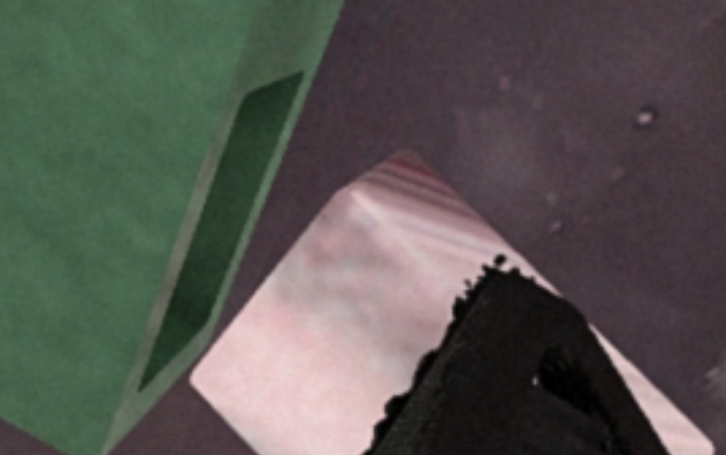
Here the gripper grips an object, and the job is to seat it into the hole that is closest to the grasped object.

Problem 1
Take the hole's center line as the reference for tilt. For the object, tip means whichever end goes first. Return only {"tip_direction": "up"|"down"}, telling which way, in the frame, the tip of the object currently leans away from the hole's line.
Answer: {"tip_direction": "up"}
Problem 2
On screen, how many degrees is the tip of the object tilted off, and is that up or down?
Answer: 18°, up
